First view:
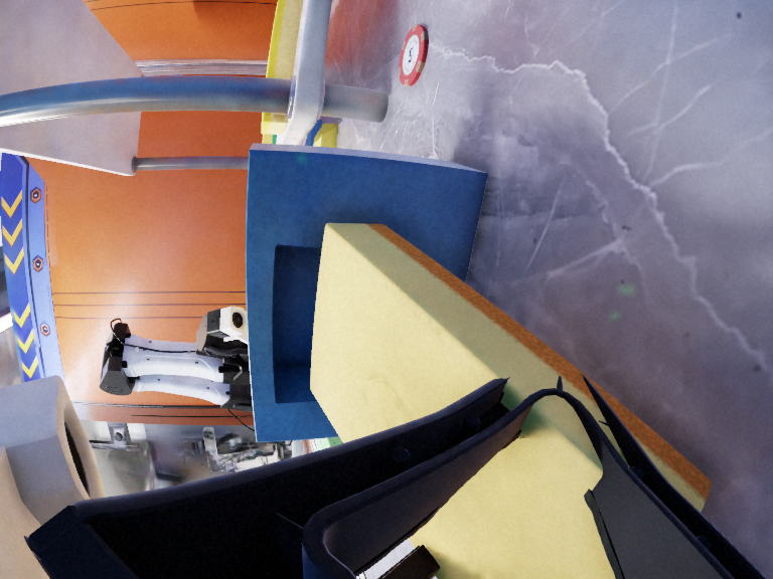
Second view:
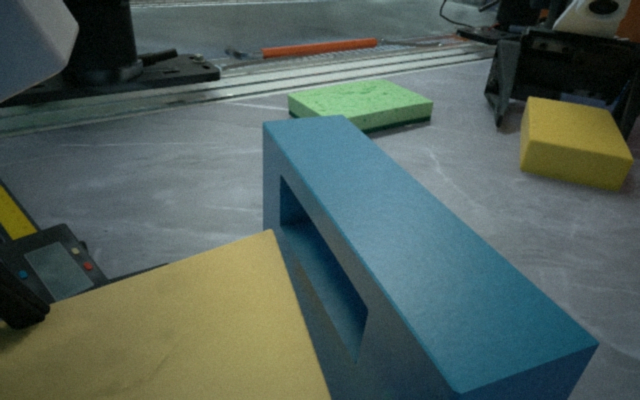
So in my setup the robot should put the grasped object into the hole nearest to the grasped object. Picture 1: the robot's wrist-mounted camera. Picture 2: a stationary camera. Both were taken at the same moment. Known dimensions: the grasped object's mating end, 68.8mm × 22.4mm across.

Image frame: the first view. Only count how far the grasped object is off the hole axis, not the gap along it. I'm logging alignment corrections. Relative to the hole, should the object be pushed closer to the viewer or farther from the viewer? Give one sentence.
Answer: It should be pushed farther from the viewer.
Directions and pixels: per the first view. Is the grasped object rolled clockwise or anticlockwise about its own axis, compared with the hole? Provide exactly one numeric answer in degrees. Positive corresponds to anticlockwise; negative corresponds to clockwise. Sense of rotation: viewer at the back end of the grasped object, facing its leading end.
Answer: 0
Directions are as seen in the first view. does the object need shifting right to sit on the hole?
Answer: no
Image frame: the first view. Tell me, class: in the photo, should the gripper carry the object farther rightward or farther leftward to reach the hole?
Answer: It should carry it farther leftward.
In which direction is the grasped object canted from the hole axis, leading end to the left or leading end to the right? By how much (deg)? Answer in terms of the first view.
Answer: Left, 12°
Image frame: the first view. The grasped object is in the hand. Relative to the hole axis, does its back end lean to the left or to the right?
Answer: Right
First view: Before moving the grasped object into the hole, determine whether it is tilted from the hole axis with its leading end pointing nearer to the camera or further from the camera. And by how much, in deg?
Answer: Nearer, 9°
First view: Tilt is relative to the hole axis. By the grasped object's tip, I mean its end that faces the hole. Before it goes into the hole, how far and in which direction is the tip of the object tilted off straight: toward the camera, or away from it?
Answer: 9° toward the camera
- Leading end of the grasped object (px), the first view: (341, 312)
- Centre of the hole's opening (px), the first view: (302, 333)
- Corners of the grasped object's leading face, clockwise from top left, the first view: (321, 222), (384, 219), (357, 376), (307, 389)
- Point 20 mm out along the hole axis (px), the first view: (309, 364)
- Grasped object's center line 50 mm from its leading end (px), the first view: (423, 409)
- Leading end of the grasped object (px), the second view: (305, 319)
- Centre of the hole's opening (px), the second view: (313, 256)
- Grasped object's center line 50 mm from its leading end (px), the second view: (139, 381)
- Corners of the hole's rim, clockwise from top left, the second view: (280, 172), (368, 306), (358, 369), (279, 224)
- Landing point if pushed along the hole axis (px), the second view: (326, 314)
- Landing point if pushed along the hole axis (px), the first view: (338, 303)
